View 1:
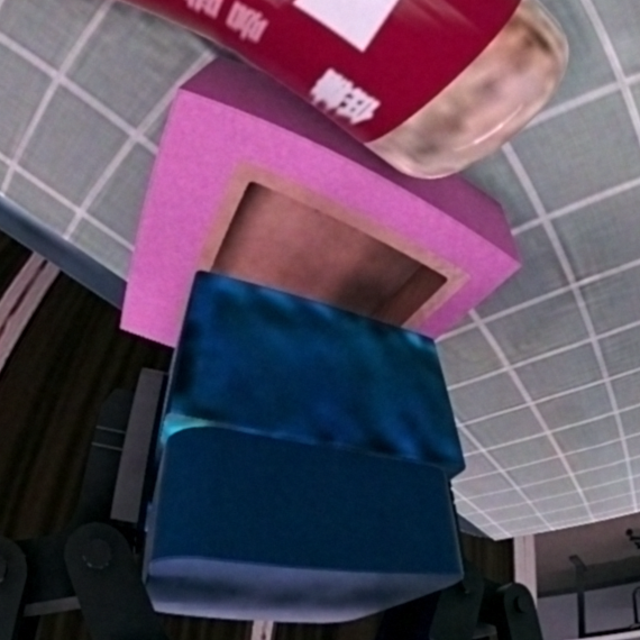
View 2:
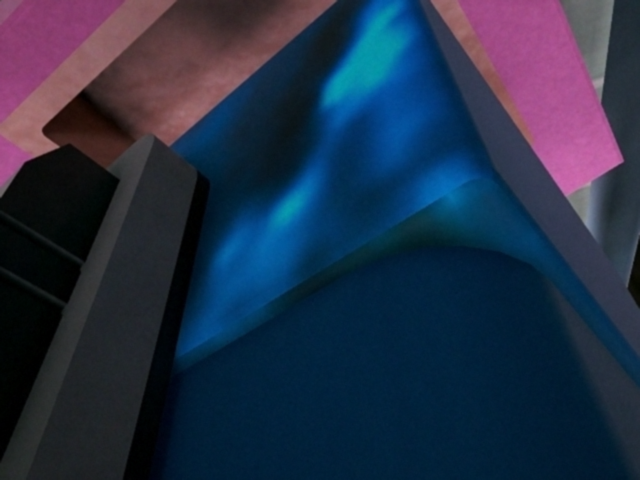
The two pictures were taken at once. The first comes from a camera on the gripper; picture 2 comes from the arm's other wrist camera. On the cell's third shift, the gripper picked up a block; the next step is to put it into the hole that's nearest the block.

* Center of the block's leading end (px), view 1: (281, 381)
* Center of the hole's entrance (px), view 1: (307, 298)
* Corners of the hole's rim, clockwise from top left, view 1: (249, 179), (449, 278), (345, 380), (190, 321)
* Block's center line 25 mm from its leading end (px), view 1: (281, 458)
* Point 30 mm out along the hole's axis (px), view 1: (294, 370)
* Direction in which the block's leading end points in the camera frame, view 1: [-0.04, -0.83, 0.56]
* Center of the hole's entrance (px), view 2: (295, 137)
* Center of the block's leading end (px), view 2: (345, 262)
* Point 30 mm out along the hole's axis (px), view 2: (323, 240)
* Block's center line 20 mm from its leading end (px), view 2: (353, 371)
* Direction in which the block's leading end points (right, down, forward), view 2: [-0.02, -0.67, 0.74]
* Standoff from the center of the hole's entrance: 34.1 mm
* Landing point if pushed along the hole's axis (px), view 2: (309, 141)
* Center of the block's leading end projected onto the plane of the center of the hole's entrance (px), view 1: (298, 298)
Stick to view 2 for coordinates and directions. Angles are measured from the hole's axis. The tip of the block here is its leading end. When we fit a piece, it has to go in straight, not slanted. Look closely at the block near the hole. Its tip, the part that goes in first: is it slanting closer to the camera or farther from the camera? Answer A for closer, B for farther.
B
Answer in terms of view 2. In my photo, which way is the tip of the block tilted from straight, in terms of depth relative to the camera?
Away from the camera
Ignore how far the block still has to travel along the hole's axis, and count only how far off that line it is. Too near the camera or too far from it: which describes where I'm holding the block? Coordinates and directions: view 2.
Too far from it.
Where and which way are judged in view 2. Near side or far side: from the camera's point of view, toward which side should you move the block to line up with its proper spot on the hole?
Near side
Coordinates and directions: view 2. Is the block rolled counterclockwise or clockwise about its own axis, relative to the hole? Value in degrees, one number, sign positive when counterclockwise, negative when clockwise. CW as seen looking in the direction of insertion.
3.3
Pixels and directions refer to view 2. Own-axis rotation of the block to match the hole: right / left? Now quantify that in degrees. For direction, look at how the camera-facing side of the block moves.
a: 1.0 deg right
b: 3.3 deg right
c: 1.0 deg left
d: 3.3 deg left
b
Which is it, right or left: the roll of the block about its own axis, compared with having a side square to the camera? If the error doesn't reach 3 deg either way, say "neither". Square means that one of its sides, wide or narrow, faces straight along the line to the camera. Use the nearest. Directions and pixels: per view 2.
Left
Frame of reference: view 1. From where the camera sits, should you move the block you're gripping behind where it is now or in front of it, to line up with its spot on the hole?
In front
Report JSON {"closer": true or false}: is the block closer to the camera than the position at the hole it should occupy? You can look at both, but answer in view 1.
{"closer": false}
